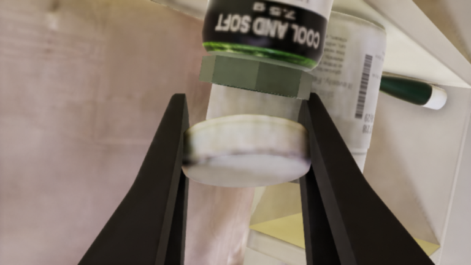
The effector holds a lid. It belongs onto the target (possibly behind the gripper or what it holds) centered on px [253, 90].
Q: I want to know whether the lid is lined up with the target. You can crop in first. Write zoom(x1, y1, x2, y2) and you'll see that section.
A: zoom(140, 50, 330, 240)
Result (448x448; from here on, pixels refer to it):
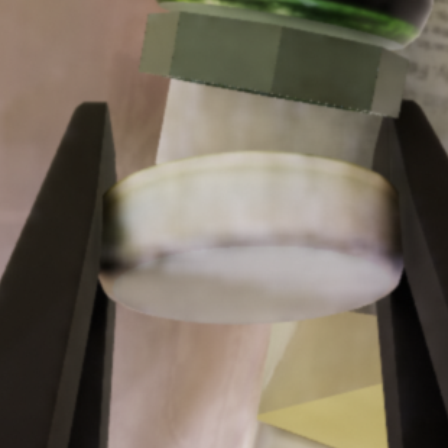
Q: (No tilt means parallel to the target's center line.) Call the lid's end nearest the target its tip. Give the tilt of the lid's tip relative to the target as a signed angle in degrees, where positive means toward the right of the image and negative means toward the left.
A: -11°
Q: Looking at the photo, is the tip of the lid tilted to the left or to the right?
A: To the left.
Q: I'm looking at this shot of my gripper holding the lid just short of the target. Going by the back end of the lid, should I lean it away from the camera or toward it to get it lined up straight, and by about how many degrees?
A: Away from the camera, 26°
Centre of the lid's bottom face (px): [248, 208]
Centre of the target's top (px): [268, 94]
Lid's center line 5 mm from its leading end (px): [249, 252]
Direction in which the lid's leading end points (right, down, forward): [-0.02, -0.93, 0.36]
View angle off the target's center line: 89 deg
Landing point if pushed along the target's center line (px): [268, 95]
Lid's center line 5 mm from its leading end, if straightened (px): [240, 253]
